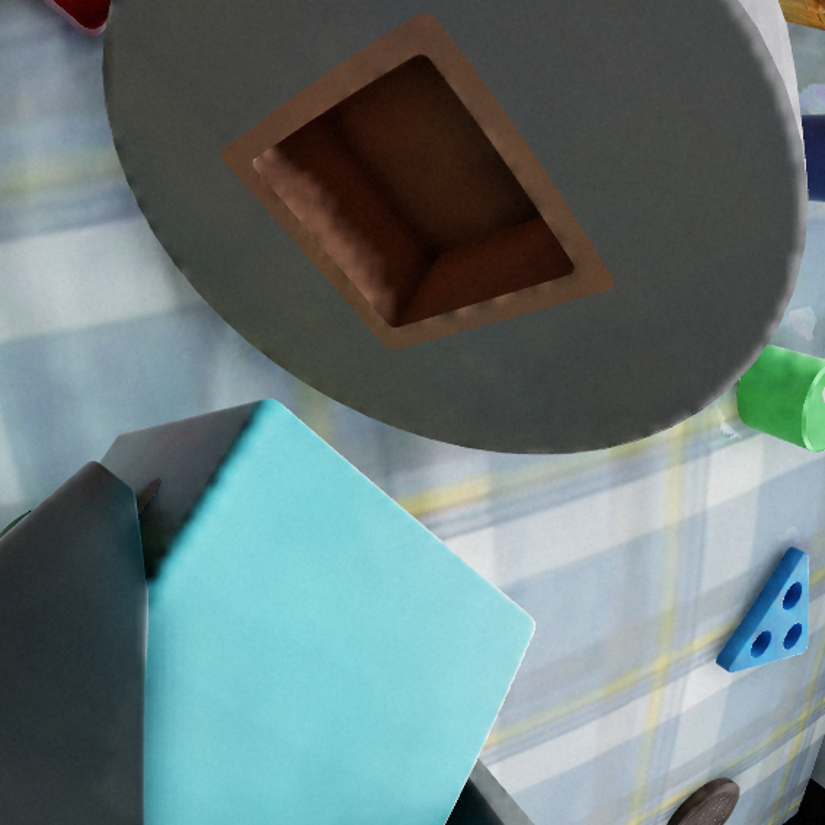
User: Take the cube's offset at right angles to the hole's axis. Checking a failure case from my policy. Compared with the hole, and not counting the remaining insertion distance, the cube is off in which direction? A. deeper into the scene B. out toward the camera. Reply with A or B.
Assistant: B
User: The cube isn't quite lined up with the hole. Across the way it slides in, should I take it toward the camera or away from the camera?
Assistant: away
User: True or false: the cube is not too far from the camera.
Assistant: True
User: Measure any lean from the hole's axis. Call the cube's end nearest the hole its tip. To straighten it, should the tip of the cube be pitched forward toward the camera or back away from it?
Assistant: The tip should be pitched back away from the camera.
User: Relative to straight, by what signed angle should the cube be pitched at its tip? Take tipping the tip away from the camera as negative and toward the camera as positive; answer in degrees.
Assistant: -6.8°
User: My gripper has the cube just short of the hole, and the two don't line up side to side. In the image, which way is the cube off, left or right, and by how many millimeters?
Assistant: Right, 8.3 mm
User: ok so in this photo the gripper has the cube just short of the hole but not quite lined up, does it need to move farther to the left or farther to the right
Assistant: farther to the left
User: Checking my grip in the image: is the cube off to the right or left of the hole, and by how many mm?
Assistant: Right, 8.3 mm
